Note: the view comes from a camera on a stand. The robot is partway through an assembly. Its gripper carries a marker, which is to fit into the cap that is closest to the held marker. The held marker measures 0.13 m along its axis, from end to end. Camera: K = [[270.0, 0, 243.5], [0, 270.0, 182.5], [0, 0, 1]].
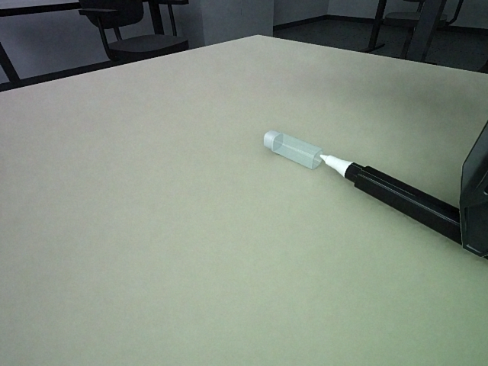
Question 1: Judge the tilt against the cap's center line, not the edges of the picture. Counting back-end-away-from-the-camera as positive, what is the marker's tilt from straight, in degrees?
-7 degrees
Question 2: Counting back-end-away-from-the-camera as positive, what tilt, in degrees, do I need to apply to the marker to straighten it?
7 degrees
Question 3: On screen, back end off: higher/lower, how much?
Lower, 4°
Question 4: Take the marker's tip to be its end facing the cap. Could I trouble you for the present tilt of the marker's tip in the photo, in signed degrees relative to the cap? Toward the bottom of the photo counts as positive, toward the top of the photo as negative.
-4°
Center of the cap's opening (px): [317, 159]
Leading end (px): [320, 155]
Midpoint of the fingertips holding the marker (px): [475, 246]
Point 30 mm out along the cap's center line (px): [375, 183]
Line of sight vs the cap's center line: 68 degrees
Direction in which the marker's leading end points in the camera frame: [-0.62, -0.47, 0.63]
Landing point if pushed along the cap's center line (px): [317, 154]
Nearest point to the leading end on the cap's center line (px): [320, 160]
